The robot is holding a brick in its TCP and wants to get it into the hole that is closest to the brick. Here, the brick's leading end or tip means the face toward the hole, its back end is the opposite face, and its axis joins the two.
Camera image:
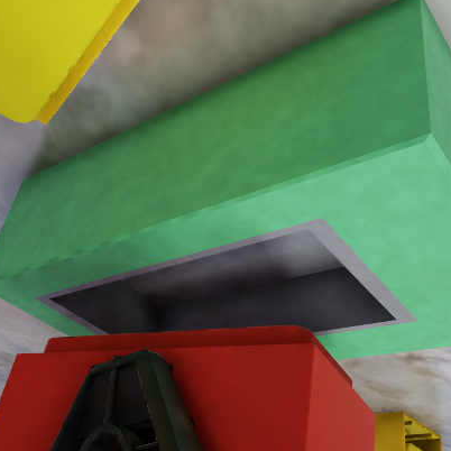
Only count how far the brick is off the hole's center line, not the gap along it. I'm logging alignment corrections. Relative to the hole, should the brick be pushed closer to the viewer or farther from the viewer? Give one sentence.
It should be pushed closer to the viewer.

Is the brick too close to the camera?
No.

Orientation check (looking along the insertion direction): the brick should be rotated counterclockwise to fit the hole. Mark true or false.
True

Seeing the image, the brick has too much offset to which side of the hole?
The left

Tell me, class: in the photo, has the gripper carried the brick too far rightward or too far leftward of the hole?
It has carried it too far leftward.
